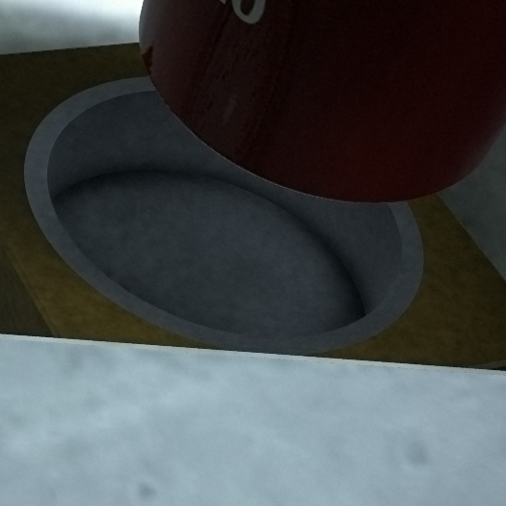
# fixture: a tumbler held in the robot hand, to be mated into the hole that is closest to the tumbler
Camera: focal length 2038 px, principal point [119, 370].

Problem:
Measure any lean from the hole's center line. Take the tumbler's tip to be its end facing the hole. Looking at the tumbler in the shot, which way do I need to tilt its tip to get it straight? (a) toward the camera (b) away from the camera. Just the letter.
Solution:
a
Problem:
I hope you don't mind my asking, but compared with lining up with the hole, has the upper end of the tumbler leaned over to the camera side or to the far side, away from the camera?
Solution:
Camera side
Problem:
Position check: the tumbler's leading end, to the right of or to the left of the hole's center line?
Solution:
right
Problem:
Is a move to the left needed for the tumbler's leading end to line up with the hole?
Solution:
yes
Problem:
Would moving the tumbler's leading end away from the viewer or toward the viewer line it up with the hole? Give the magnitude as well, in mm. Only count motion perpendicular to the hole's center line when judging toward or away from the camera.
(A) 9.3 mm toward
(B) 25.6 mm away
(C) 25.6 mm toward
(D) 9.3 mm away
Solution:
D
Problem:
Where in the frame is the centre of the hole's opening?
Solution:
[226, 206]
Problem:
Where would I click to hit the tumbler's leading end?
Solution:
[318, 73]
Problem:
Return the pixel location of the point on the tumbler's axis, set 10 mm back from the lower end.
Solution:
[334, 32]
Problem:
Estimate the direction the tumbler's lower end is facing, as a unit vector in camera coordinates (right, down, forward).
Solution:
[-0.23, 0.63, 0.74]
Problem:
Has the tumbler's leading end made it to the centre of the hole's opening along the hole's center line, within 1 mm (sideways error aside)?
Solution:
no
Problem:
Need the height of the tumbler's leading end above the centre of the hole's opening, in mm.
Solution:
43.7 mm
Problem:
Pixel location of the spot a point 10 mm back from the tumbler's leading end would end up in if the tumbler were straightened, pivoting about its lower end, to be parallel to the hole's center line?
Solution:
[335, 29]
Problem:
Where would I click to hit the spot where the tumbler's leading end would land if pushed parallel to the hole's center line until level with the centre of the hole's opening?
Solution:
[251, 246]
